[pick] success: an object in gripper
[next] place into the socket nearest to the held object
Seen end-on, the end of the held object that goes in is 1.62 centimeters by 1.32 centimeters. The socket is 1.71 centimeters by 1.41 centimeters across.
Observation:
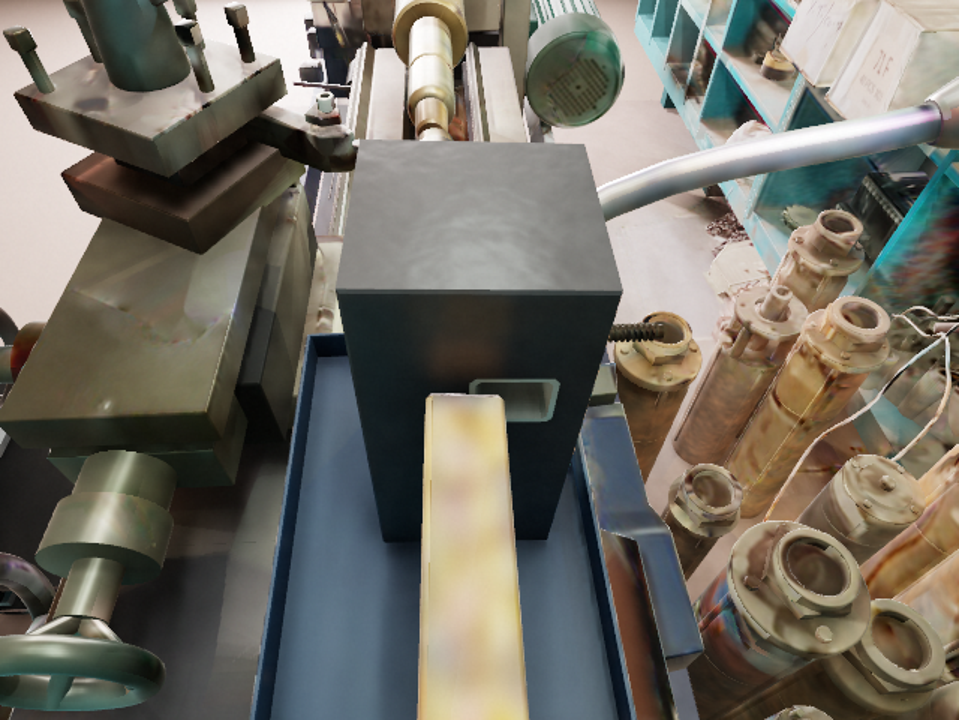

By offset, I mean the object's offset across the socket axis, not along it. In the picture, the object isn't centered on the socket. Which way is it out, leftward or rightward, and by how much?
Leftward, 10.7 mm
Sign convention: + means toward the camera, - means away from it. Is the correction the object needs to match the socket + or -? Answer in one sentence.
The correction is -.
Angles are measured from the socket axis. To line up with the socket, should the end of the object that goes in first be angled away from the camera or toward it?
away
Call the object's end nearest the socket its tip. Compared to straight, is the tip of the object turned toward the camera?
Yes
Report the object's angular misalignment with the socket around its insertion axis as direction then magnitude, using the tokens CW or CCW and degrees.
CW 3
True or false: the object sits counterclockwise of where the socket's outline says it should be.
False.
